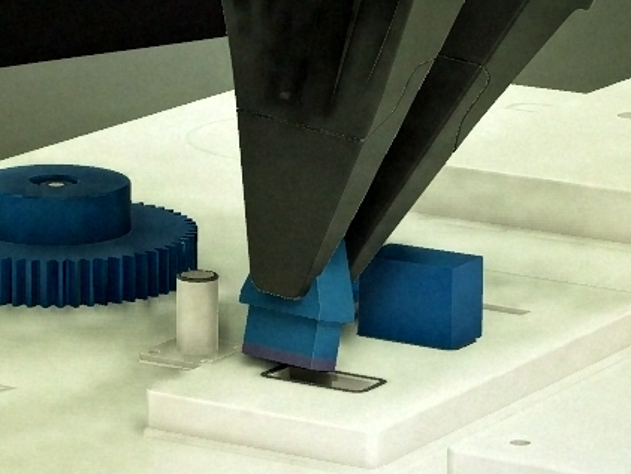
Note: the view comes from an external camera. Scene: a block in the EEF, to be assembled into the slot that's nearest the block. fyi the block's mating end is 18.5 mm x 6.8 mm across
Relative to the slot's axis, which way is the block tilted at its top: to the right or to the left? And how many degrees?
Right, 9°
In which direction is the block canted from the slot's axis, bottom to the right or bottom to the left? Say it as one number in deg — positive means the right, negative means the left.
-9
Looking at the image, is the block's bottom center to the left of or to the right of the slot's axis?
Left
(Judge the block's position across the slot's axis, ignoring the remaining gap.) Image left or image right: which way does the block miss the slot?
Image left
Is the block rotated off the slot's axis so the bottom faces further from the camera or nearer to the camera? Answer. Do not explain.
Nearer
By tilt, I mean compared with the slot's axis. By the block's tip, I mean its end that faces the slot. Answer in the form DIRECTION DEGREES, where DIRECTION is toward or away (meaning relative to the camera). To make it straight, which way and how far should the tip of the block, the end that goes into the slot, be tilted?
away 12
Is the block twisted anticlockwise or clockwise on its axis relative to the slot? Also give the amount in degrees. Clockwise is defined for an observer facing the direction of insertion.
Clockwise, 12°
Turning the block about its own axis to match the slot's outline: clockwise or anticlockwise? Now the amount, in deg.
Anticlockwise, 12°
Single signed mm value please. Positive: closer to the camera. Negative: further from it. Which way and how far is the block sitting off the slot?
-5
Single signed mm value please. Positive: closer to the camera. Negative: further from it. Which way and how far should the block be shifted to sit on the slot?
5
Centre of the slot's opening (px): [323, 377]
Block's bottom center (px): [287, 362]
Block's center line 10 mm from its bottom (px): [296, 310]
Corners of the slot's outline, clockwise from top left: [268, 374], [289, 365], [378, 381], [357, 390]
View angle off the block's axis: 86°
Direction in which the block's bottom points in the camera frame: [-0.16, 0.99, 0.03]
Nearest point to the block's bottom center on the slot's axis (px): [323, 369]
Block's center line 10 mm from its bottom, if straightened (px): [288, 311]
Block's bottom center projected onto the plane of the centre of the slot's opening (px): [287, 370]
